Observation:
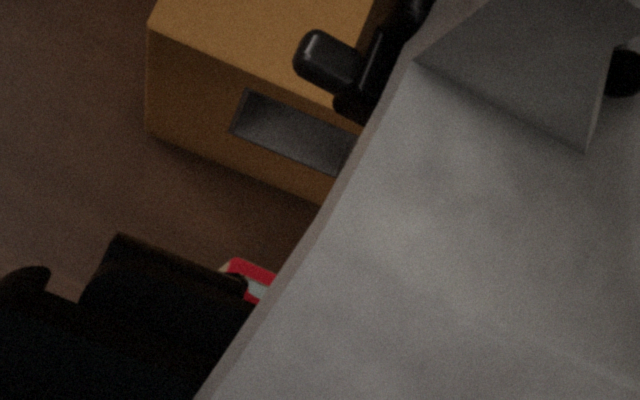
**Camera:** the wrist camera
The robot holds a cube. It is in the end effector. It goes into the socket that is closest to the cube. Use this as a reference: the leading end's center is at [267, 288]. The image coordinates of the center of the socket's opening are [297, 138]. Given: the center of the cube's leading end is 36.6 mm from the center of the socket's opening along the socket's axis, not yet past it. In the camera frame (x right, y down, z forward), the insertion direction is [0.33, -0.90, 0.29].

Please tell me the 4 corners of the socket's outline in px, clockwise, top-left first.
[250, 90], [371, 144], [335, 176], [232, 133]

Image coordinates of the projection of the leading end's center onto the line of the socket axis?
[246, 268]

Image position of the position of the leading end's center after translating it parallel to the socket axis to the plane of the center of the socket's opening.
[311, 169]

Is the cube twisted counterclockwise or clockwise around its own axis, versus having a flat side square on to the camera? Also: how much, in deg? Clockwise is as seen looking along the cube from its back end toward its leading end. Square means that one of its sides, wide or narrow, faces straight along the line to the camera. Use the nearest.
clockwise, 13.1 degrees

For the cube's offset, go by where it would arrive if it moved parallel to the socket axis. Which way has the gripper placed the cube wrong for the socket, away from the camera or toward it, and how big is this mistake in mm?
Away from the camera, 19.0 mm.

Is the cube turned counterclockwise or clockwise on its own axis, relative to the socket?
clockwise

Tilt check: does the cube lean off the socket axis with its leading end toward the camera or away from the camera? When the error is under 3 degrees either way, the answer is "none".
away
